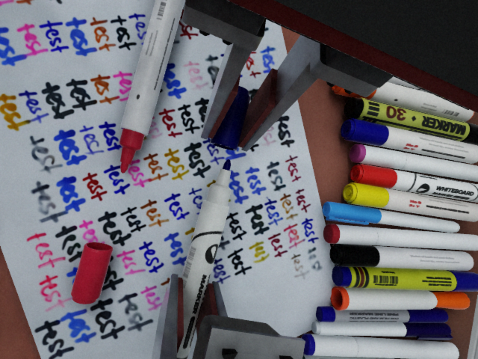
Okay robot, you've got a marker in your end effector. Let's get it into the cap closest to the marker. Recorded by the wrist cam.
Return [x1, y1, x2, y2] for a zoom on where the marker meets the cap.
[180, 110, 280, 210]
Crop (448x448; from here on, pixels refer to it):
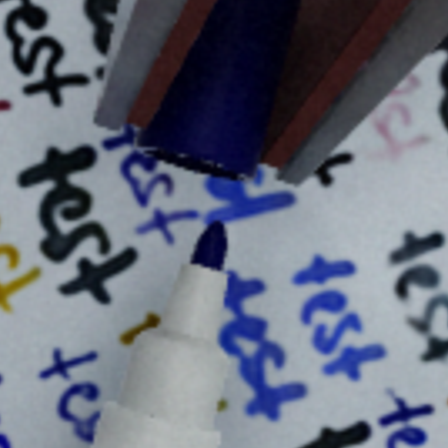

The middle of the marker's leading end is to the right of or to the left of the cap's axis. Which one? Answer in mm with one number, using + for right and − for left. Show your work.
Leading end at [219, 219], cap at [193, 164]
Gap along the axis ≈ 5.8 mm
Pushed straight in, it lands at [231, 177]
Its miss has a component of 39.4 px right
Scale that way ≈ 7.69 px/mm
Offset = 39.4 / 7.69 = 5.1 mm
Answer: 5.1

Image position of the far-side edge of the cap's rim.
[192, 170]

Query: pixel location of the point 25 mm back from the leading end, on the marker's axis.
[167, 403]

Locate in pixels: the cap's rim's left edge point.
[142, 150]

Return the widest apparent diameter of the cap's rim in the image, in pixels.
105 px

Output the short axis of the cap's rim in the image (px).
12 px

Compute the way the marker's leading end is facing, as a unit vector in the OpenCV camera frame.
[0.27, -0.96, 0.05]

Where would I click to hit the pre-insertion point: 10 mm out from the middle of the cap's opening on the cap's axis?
[173, 239]

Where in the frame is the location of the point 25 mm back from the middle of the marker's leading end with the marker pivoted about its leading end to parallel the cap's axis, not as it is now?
[169, 403]

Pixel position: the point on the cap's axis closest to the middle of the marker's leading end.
[181, 207]
